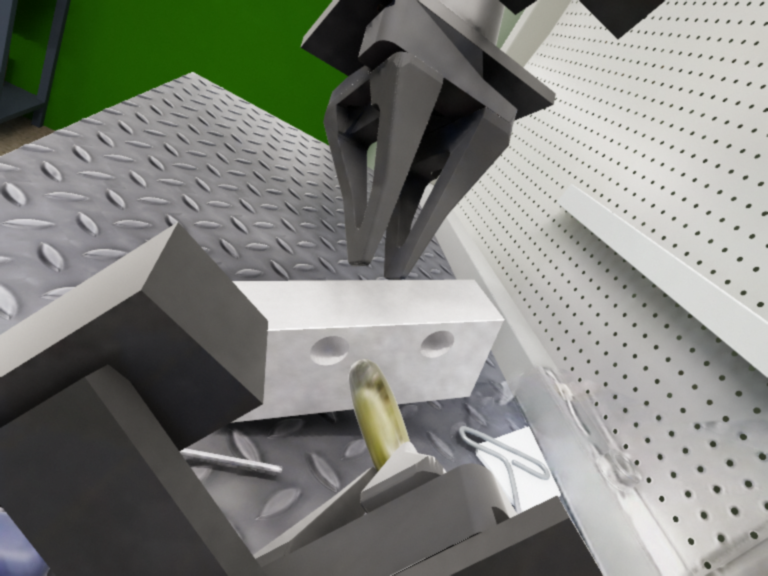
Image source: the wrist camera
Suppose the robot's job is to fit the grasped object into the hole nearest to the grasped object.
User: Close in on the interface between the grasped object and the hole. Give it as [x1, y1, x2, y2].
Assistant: [260, 270, 480, 490]
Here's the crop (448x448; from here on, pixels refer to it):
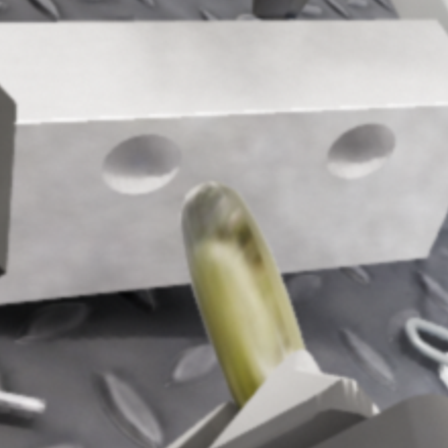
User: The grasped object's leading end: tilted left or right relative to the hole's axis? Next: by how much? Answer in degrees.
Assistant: left, 1°
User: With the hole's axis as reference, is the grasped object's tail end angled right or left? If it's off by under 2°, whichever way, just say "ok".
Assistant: ok
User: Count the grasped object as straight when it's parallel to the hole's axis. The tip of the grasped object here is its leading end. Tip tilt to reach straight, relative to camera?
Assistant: 9° away from the camera.
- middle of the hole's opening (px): (142, 164)
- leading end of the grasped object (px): (206, 194)
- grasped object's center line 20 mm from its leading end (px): (232, 269)
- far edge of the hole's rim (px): (151, 191)
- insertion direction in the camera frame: [-0.29, -0.59, 0.75]
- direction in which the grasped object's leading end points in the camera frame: [-0.32, -0.70, 0.64]
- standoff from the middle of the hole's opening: 15.2 mm
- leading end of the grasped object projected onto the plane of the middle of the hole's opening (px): (190, 149)
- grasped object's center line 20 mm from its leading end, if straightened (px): (229, 261)
